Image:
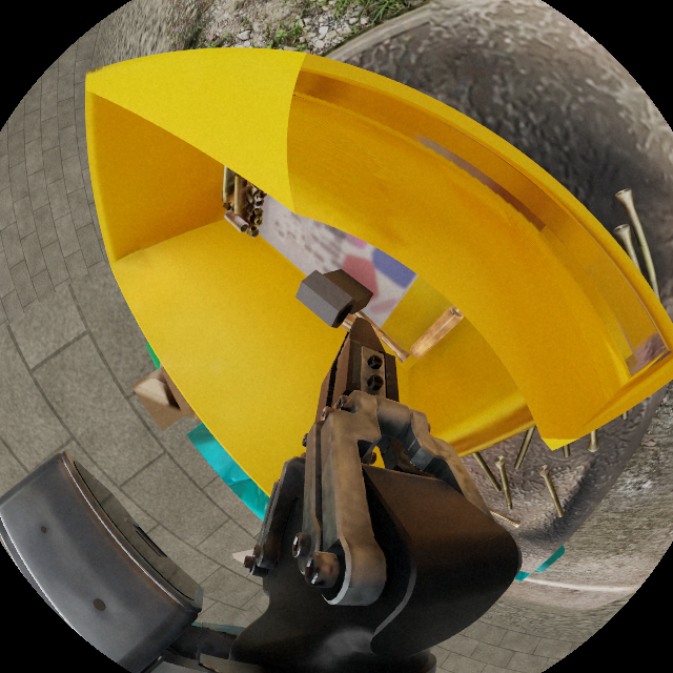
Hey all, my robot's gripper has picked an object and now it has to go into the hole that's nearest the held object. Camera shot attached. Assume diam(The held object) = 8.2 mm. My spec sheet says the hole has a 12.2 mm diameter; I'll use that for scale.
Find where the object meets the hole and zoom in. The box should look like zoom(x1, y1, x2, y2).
zoom(280, 260, 390, 370)
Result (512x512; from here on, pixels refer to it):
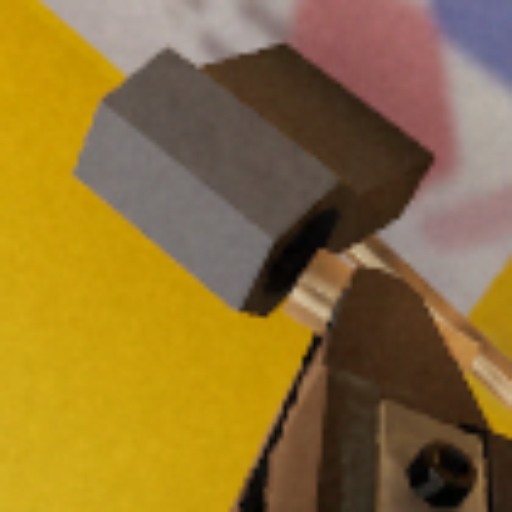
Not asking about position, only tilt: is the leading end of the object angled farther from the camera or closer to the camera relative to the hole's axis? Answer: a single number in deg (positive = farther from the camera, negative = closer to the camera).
-12
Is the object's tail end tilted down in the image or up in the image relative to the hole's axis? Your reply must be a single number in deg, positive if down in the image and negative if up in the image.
-8
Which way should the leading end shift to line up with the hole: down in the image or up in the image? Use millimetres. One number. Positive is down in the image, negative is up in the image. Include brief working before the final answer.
Leading end at (302, 279), hole at (302, 252)
Gap along the axis ≈ 1.0 mm
Pushed straight in, it lands at (295, 273)
Its miss has a component of 21.1 px down in the image
Scale that way ≈ 9.09 px/mm
Offset = 21.1 / 9.09 = 2.3 mm
=> -2.3
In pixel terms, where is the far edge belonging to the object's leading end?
(303, 281)
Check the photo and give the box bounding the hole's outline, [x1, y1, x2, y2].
[263, 206, 339, 296]
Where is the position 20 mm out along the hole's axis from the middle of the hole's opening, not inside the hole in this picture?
(443, 368)
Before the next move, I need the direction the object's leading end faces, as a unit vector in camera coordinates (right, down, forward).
[-0.85, -0.53, 0.05]
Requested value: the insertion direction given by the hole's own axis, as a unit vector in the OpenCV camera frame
[-0.74, -0.63, 0.25]
